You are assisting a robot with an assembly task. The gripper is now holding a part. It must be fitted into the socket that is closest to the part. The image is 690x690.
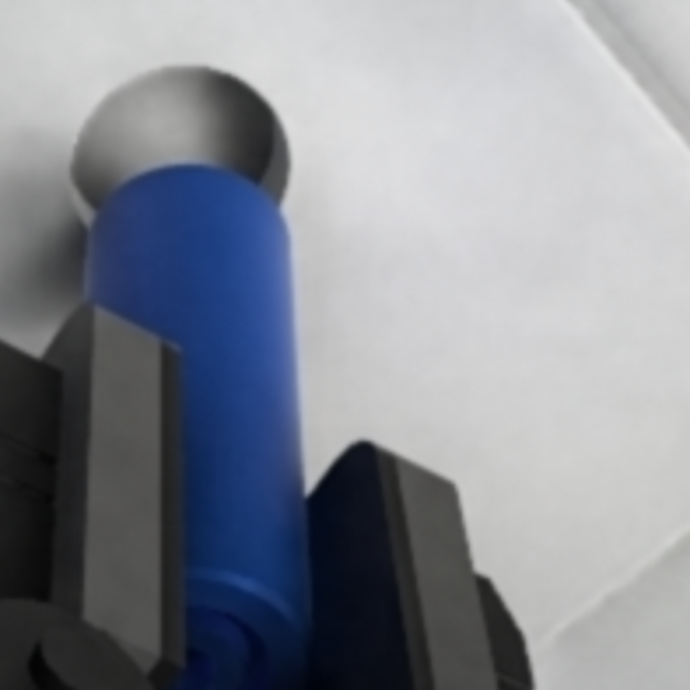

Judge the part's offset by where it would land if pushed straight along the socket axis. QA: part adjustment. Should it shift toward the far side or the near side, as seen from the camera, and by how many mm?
Near side, 5.5 mm
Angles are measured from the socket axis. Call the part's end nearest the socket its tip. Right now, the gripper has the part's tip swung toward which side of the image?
Right
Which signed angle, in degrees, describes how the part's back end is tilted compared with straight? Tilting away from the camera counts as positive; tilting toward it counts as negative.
+7°
